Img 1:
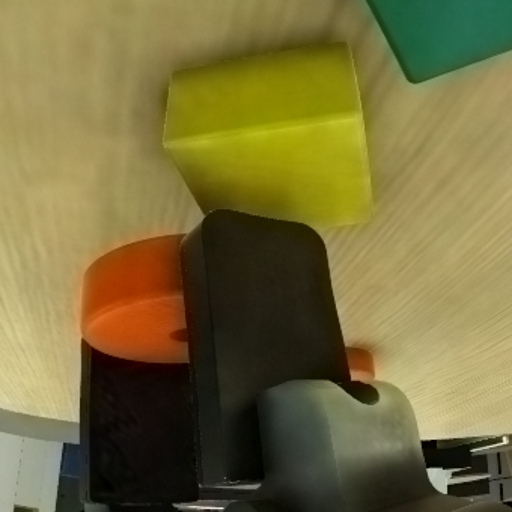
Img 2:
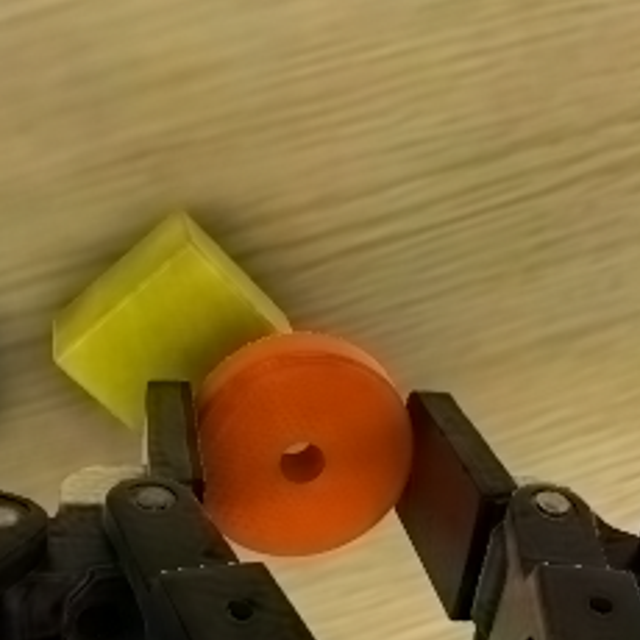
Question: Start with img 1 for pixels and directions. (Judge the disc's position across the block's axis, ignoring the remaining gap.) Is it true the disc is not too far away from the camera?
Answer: No
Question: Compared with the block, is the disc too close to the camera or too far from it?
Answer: Too far
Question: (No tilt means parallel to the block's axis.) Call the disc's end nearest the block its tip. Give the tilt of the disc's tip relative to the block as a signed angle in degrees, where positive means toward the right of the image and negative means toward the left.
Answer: -7°
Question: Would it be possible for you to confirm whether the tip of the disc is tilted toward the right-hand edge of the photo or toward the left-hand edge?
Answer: It is tilted toward the left-hand edge.
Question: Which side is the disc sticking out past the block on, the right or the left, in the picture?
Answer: left
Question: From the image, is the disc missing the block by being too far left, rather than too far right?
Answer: Yes
